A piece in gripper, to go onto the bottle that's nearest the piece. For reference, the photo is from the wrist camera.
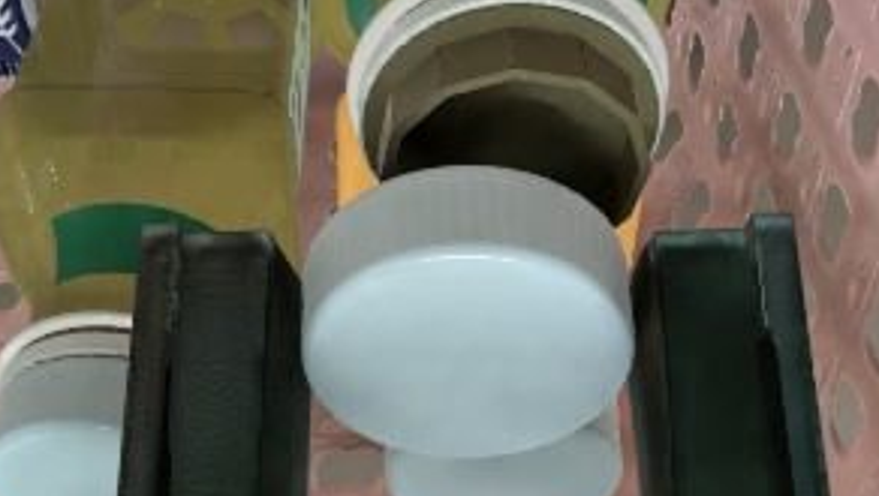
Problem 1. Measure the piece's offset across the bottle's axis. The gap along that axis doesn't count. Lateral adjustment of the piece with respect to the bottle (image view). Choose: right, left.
Right

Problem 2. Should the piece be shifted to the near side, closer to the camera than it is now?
Yes
